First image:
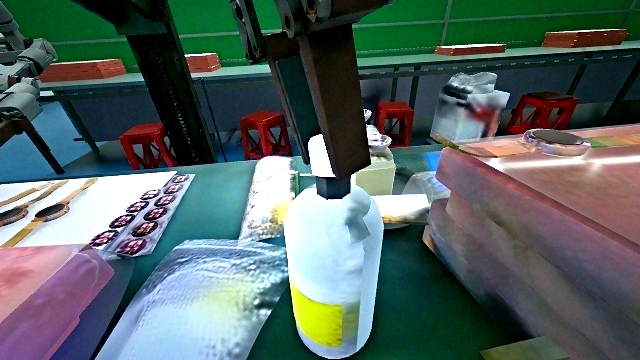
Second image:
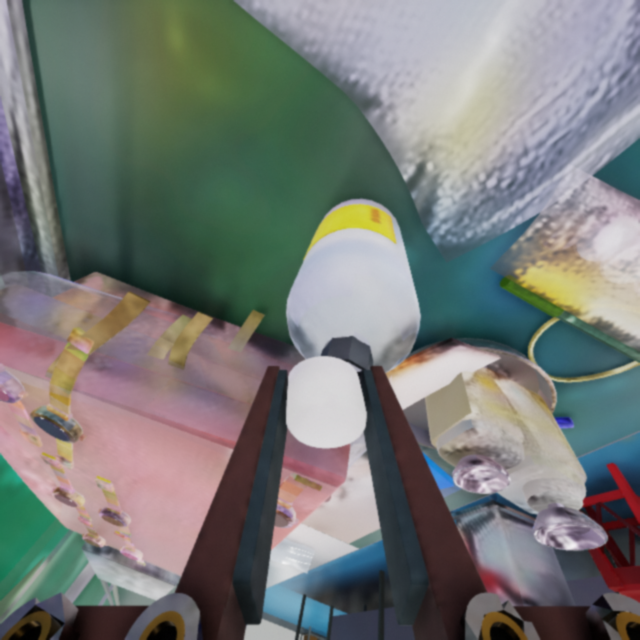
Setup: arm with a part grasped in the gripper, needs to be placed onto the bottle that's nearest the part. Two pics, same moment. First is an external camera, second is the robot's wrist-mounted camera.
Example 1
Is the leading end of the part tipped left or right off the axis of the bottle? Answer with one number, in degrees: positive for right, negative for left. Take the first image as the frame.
7
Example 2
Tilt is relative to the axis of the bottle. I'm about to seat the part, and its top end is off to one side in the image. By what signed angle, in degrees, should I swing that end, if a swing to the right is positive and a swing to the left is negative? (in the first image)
7°
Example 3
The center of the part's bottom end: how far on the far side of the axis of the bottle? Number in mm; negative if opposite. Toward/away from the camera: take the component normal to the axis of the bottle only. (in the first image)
-7.4
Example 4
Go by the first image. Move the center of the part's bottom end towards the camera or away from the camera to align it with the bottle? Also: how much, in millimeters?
7.4 mm away
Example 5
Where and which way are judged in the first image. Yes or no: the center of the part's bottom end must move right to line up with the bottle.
No
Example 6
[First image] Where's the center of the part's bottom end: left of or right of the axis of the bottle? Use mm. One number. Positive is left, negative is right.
-1.6
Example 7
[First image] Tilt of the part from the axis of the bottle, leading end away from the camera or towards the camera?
Towards
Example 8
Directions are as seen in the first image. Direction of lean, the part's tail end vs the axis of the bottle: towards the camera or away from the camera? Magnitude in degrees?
10° away
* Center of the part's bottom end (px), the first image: (335, 168)
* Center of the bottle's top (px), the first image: (332, 170)
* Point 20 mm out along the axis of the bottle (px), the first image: (332, 140)
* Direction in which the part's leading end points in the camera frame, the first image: [0.16, 0.92, 0.36]
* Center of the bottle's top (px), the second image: (342, 380)
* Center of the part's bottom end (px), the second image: (323, 383)
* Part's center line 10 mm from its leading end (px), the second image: (323, 404)
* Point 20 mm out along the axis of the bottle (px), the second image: (335, 421)
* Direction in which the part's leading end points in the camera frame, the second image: [-0.01, -0.56, 0.83]
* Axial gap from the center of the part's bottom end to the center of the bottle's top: 5.7 mm
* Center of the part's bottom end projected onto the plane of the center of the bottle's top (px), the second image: (325, 372)
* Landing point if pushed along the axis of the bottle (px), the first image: (335, 176)
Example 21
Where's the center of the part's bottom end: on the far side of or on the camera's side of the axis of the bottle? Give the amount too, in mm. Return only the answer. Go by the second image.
1.8 mm to the camera's side
